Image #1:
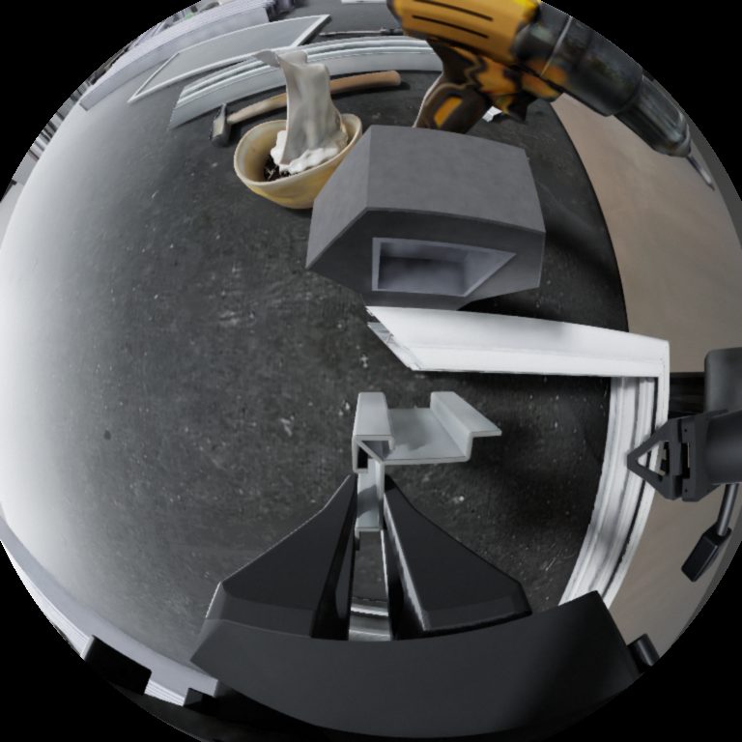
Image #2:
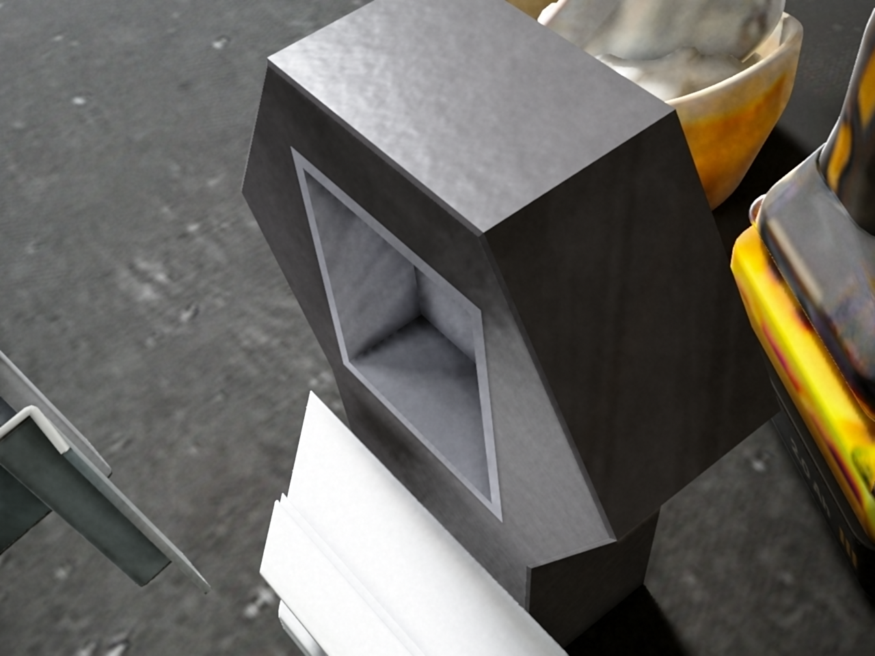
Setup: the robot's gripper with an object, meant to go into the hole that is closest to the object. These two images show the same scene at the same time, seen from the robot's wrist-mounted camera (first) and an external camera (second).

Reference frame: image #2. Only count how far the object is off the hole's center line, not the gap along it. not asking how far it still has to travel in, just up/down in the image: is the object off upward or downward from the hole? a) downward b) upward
b

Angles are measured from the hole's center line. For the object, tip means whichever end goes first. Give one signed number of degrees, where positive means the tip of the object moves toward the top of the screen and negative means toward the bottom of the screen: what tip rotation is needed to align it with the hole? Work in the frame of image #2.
-7.8

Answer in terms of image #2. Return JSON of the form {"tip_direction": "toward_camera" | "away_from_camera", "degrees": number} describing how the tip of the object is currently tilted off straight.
{"tip_direction": "toward_camera", "degrees": 6.4}

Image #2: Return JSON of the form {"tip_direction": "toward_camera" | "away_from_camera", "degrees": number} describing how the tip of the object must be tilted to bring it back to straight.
{"tip_direction": "away_from_camera", "degrees": 6.4}

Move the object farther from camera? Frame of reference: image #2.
Yes

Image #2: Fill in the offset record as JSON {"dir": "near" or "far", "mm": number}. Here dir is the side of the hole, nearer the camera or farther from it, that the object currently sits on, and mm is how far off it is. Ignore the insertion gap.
{"dir": "near", "mm": 7.5}

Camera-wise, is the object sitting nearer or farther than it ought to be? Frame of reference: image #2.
nearer
